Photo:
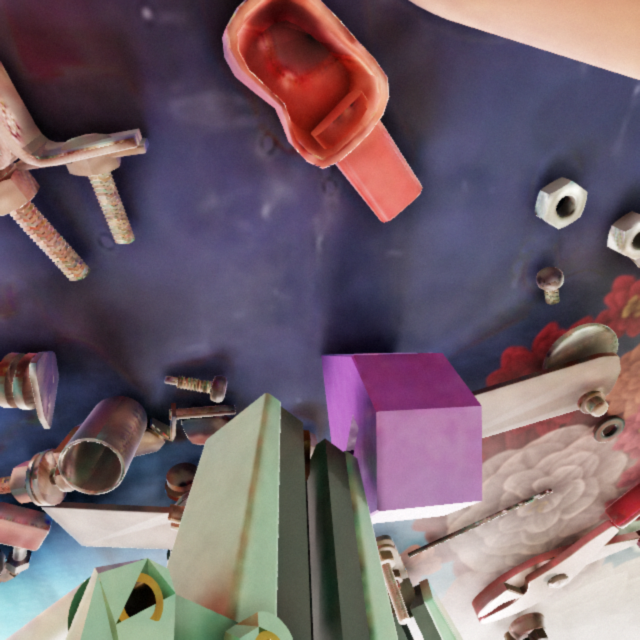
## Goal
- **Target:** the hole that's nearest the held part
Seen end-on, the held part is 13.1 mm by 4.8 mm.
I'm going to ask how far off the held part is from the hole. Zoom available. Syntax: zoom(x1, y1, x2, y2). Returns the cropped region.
zoom(290, 390, 430, 530)
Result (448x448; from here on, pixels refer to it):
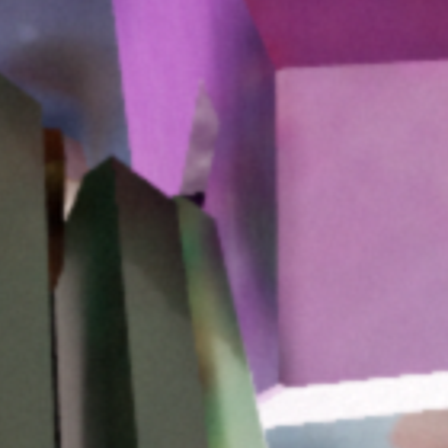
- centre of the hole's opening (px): (198, 161)
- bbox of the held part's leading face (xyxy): [57, 123, 66, 297]
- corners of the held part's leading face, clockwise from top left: (59, 123), (66, 165), (63, 297), (57, 253)
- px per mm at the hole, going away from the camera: 3.3
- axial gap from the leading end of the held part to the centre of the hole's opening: 13.8 mm
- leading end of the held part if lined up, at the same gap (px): (39, 172)
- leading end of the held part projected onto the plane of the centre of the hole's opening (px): (230, 198)
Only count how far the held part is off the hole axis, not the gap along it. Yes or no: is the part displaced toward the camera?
Yes
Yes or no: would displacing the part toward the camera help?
No
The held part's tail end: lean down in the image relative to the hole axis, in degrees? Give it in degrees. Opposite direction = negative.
0
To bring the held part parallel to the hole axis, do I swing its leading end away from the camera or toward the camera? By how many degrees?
6 degrees away
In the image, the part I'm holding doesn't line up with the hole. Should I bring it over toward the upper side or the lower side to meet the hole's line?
upper
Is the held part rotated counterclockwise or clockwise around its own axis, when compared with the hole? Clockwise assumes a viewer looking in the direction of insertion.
counterclockwise
